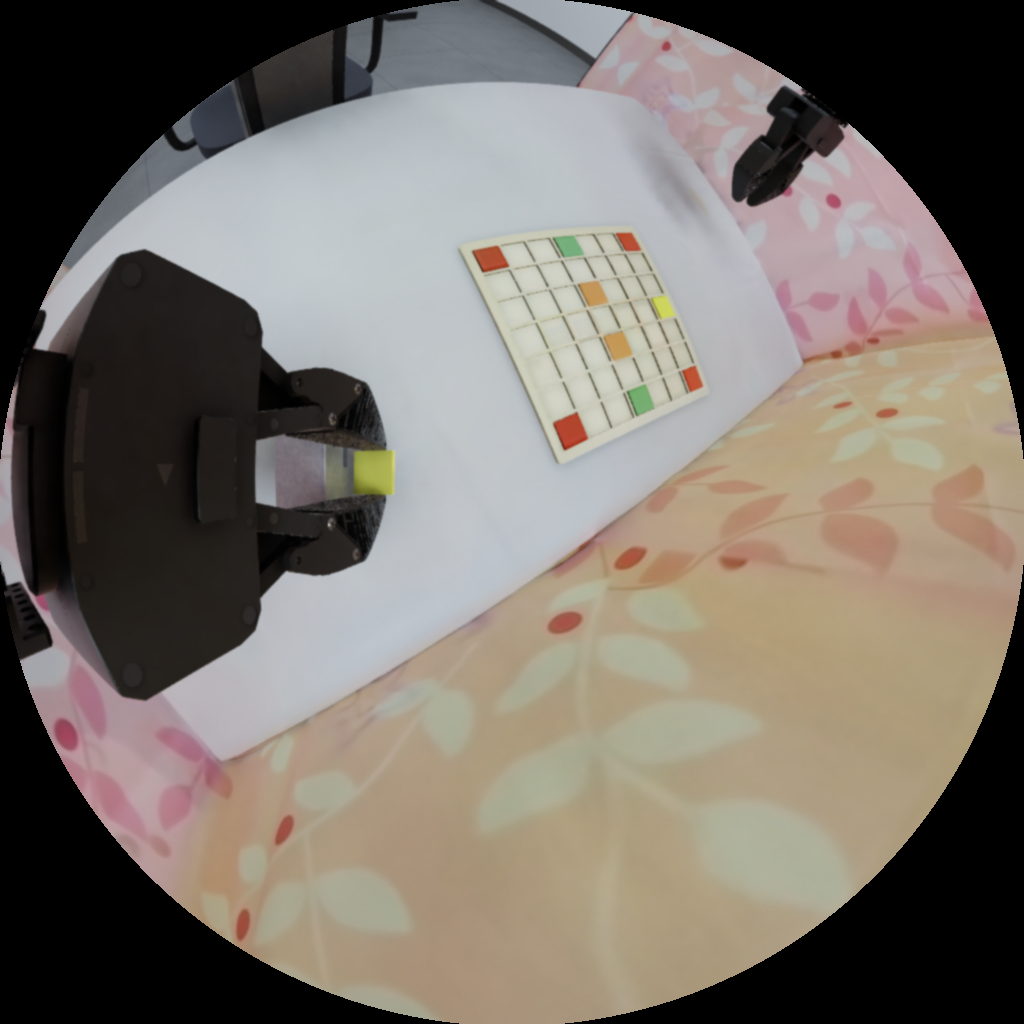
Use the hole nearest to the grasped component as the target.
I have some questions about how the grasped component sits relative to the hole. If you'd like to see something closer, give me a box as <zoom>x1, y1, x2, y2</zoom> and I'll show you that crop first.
<zoom>270, 390, 430, 550</zoom>
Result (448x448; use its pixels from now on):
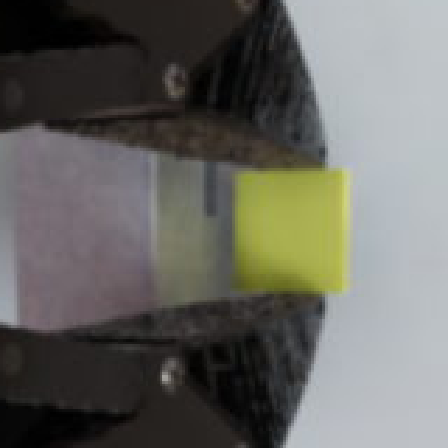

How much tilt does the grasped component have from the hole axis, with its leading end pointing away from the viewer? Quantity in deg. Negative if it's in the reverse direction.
+1

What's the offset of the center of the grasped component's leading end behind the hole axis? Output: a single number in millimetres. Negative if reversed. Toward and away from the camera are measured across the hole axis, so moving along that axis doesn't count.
+4.3

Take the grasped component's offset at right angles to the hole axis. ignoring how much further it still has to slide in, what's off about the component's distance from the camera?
it's too far
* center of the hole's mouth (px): [211, 152]
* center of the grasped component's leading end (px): [239, 231]
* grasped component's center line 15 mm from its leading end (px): [300, 231]
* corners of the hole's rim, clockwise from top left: [207, 88], [218, 91], [216, 216], [205, 216]
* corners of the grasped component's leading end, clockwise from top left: [236, 171], [244, 172], [242, 291], [234, 291]
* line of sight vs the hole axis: 60°
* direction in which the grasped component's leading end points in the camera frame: [-1.00, -0.03, 0.08]
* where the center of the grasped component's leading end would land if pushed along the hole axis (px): [223, 232]
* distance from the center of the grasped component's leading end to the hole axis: 17.4 mm
